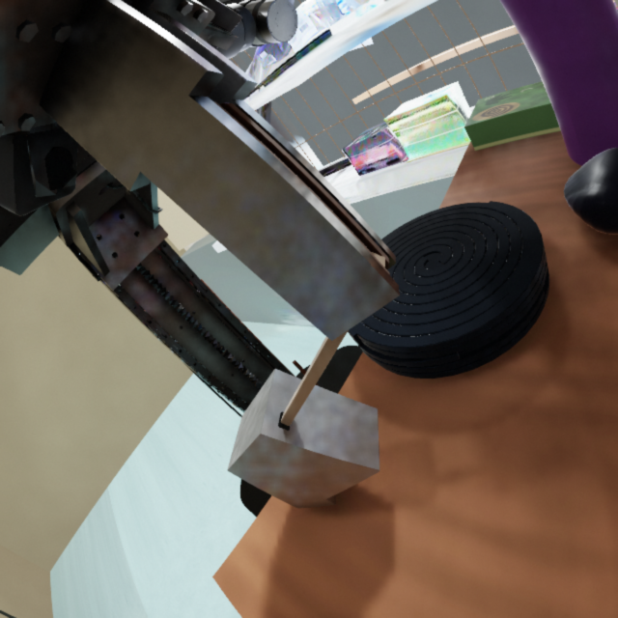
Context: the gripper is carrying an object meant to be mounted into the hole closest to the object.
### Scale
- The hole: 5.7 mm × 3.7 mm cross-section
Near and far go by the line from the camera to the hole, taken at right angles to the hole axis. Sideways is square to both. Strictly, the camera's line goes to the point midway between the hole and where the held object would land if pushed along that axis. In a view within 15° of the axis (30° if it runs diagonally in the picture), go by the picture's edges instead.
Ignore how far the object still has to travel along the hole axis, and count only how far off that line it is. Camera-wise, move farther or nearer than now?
Nearer
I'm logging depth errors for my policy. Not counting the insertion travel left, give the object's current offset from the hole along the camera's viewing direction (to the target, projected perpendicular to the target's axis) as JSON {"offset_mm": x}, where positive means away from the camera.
{"offset_mm": 1.0}
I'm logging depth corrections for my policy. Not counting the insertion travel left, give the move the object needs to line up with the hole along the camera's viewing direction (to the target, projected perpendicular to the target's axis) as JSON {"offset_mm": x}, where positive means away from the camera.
{"offset_mm": -1.0}
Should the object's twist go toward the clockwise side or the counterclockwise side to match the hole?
counterclockwise
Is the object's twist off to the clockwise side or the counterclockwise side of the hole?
clockwise
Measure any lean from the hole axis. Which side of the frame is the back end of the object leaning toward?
Left
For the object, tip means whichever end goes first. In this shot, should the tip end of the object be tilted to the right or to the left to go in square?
It should be tilted to the left.
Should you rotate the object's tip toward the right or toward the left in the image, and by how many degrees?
Toward the left, 7°
